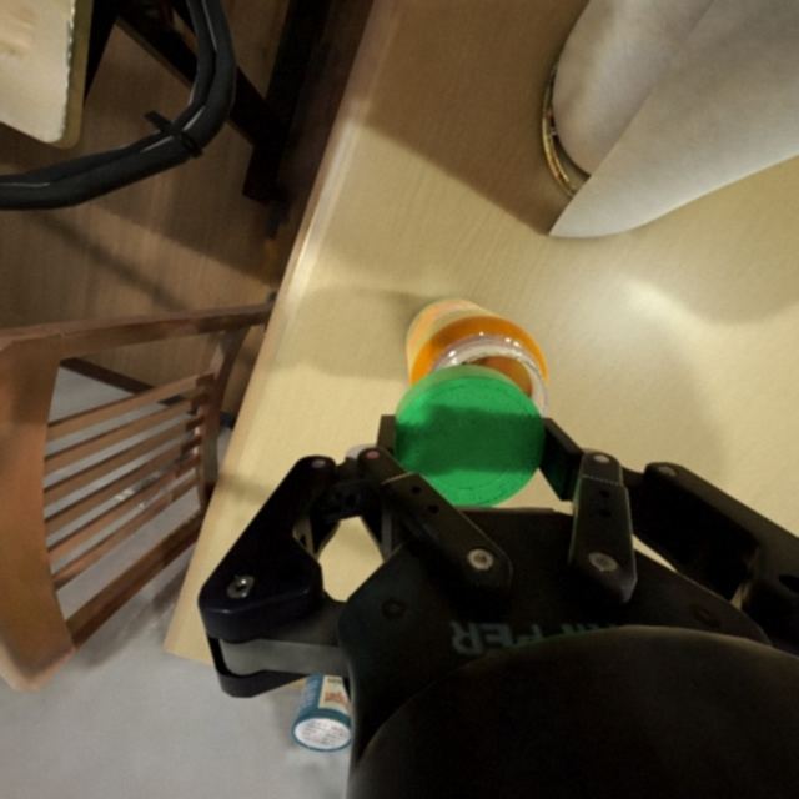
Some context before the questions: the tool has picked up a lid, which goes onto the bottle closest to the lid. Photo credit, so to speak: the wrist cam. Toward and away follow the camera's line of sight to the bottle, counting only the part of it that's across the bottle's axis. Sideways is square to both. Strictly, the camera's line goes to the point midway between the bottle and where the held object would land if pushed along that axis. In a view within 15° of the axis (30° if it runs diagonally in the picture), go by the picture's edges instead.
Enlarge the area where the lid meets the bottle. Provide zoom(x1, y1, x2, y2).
zoom(270, 260, 590, 580)
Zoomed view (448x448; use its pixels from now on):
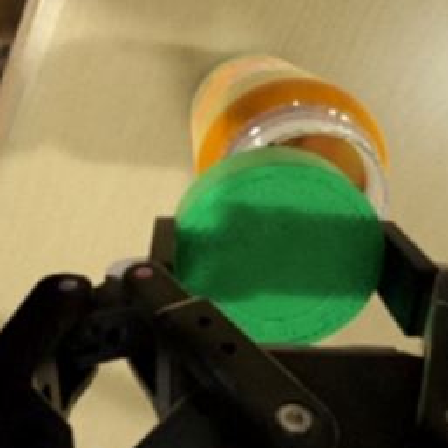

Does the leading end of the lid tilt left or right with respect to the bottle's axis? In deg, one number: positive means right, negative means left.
0

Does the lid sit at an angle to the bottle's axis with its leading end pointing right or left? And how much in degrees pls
0 deg

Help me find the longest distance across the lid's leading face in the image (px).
197

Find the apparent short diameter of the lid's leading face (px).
172

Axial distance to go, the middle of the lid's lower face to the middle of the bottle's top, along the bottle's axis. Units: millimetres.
18.3 mm

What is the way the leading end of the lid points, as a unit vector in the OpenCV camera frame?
[0.00, -0.37, 0.93]

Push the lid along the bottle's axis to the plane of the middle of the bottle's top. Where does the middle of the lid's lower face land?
(259, 220)

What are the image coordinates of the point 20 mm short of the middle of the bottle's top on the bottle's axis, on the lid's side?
(324, 227)

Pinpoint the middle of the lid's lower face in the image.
(267, 240)

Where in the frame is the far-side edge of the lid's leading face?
(306, 311)

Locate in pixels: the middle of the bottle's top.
(309, 206)

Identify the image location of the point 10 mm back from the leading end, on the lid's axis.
(272, 254)
